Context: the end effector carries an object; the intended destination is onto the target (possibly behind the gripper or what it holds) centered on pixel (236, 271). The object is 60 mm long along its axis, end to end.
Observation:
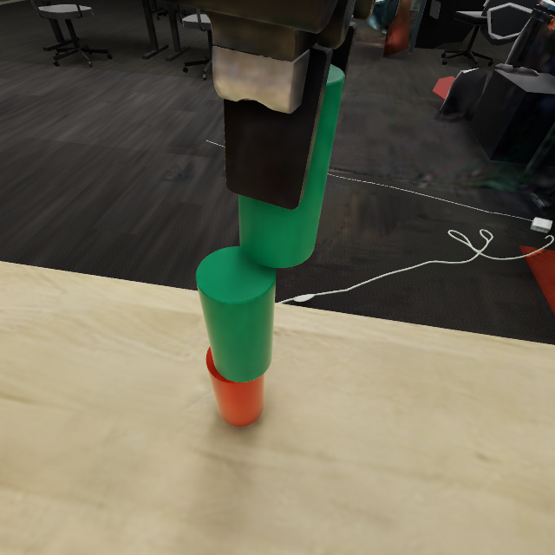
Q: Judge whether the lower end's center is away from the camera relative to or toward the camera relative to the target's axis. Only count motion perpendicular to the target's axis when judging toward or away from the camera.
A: Away
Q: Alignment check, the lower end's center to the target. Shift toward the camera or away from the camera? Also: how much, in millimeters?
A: 13.9 mm toward
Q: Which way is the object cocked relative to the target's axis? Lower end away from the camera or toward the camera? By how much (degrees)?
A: 1° toward
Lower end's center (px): (277, 242)
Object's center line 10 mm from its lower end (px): (278, 222)
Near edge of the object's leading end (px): (279, 268)
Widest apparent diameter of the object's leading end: 74 px
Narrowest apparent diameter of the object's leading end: 48 px
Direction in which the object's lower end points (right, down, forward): [-0.06, 0.69, 0.72]
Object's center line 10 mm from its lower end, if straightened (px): (278, 222)
